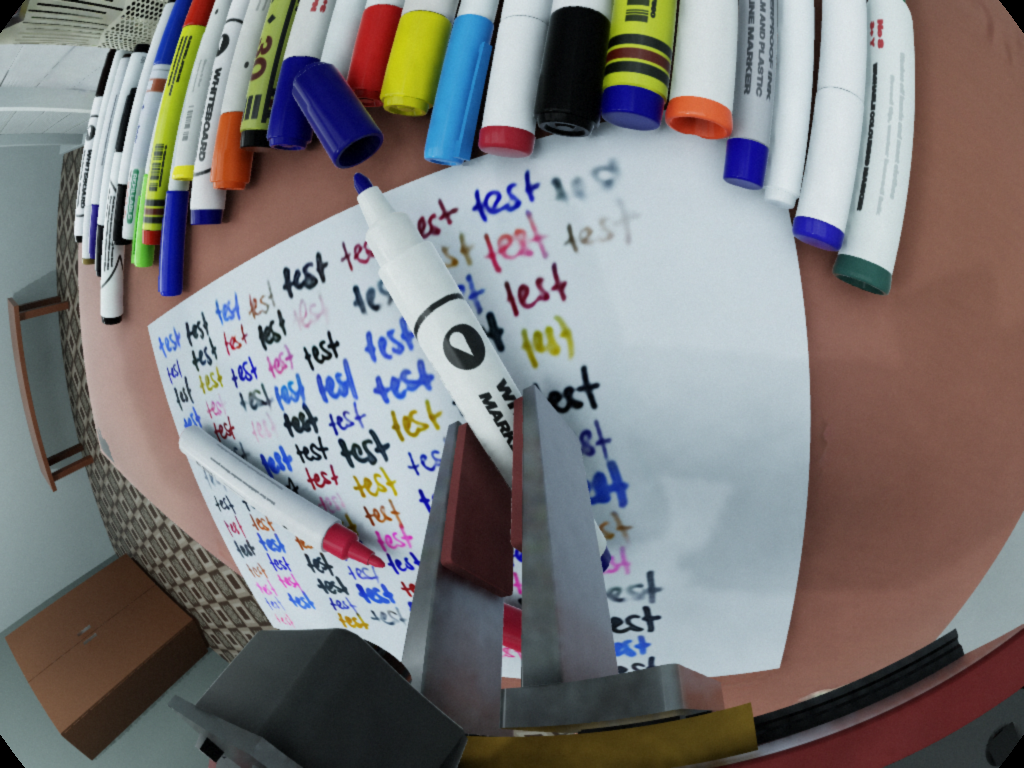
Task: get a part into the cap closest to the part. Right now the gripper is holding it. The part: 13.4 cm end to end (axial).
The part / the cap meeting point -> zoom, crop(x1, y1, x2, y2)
crop(260, 100, 450, 290)
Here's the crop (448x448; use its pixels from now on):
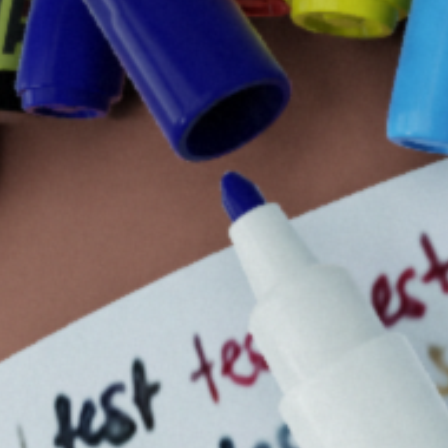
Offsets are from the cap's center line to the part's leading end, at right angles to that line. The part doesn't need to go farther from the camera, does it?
Yes, it does.
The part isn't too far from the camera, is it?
No, it isn't.
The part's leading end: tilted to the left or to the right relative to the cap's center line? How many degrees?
2.5° right
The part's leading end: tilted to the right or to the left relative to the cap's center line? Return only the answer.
right
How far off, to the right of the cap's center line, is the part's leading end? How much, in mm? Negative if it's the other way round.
-4.0
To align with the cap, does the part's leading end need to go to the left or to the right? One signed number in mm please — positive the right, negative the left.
+4.0
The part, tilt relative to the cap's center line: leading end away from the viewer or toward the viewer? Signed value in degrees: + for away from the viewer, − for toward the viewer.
-2.6
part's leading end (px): (226, 171)
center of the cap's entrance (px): (235, 120)
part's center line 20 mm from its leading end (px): (309, 316)
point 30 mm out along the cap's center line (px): (358, 311)
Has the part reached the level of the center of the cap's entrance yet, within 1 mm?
no
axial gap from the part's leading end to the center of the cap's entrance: 9.3 mm
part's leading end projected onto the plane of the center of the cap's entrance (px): (189, 112)
